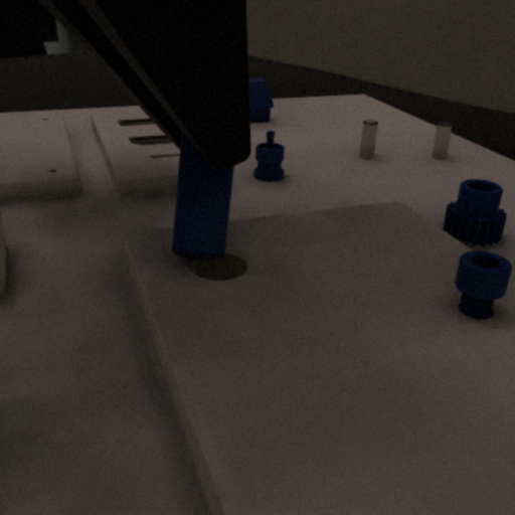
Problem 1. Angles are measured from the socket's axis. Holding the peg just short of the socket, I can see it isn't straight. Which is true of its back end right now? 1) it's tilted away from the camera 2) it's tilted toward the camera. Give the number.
1

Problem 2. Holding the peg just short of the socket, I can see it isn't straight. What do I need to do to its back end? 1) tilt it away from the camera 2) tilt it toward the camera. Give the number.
2

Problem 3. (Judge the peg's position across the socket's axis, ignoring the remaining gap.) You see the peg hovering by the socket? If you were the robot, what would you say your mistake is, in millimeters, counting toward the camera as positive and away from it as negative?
-3 mm

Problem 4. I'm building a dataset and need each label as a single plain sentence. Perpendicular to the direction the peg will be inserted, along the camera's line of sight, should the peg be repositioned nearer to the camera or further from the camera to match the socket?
It should be repositioned nearer to the camera.

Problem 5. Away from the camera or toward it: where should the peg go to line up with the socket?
Toward it

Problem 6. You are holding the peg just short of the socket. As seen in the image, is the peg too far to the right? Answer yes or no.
No

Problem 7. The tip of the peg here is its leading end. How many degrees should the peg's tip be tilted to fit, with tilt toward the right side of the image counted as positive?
6°

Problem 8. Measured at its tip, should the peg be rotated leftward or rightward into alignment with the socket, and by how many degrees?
Rightward, 6°

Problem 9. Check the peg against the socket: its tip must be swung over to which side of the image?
Right
